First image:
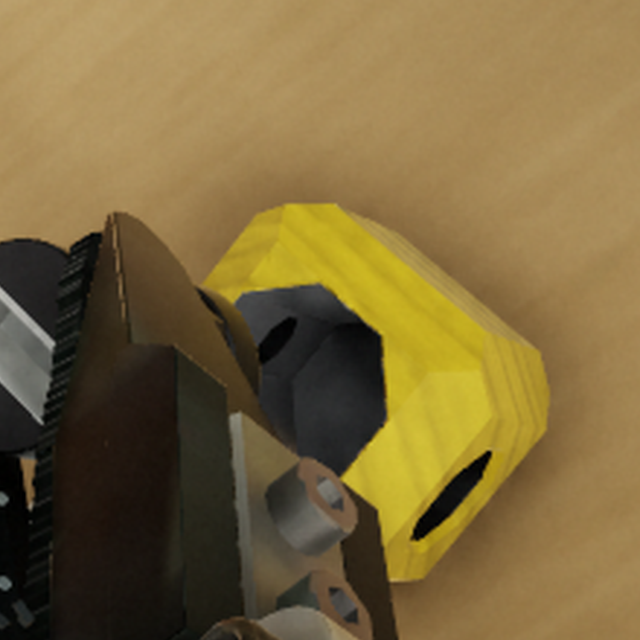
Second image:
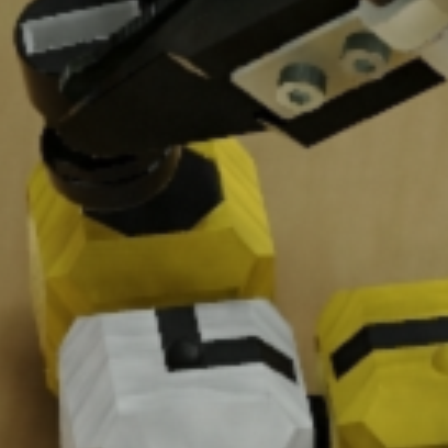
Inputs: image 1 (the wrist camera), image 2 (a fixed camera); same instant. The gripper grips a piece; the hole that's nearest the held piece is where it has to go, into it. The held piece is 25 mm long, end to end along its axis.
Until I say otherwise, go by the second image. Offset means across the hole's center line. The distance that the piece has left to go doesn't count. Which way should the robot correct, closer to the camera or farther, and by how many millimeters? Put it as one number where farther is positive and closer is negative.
+4.9 mm
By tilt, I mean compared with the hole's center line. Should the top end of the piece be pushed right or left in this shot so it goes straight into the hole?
Right.
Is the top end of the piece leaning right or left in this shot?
Left.
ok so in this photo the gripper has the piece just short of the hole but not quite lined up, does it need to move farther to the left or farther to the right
farther to the right
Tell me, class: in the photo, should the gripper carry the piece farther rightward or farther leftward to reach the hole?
It should carry it farther rightward.
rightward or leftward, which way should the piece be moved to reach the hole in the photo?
rightward
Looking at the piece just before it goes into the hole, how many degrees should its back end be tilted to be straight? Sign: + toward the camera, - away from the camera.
-6°
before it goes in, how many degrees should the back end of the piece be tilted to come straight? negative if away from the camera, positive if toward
-6°
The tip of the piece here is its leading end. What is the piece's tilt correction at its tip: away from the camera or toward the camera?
The tip needs 6° toward the camera.
